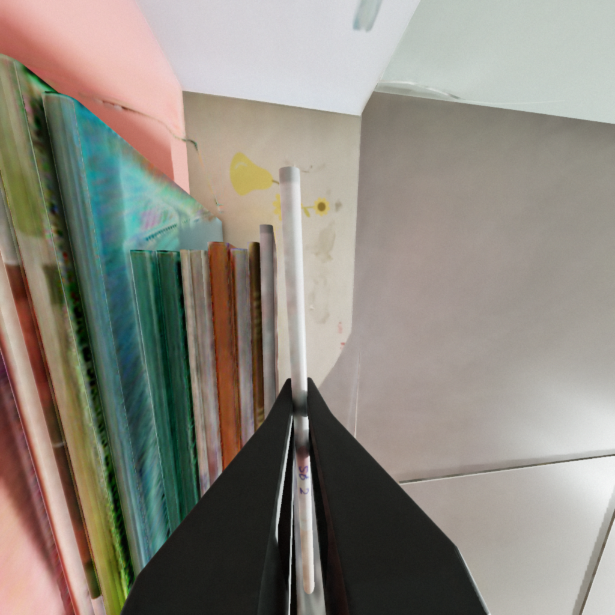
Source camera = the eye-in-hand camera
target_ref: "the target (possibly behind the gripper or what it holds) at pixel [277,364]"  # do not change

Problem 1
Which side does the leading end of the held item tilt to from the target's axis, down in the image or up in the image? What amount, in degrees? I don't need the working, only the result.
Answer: down, 0.8°

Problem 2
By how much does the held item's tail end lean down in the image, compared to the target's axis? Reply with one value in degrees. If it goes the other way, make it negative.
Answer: -0.8

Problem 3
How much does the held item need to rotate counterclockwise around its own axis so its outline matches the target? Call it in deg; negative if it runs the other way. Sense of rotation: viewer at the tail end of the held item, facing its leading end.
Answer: -6.3

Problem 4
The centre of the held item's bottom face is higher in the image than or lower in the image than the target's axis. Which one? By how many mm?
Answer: higher, 4.8 mm

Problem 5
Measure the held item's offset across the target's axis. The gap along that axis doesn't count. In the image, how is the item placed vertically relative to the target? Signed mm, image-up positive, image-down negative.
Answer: +4.8 mm

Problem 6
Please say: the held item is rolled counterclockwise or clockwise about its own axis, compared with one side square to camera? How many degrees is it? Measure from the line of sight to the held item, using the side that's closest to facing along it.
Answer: counterclockwise, 29.9°

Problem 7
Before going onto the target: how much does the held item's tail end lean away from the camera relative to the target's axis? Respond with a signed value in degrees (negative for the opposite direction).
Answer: -5.2
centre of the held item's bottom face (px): [294, 358]
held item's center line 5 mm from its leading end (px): [301, 357]
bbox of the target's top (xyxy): [273, 223, 279, 574]
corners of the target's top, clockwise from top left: [273, 223], [277, 253], [279, 412], [278, 574]
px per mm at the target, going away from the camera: 0.0
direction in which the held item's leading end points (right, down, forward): [-1.00, 0.05, -0.05]
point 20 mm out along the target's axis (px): [299, 363]
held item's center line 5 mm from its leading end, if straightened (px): [301, 357]
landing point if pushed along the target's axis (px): [277, 358]
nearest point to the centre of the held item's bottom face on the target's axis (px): [292, 364]
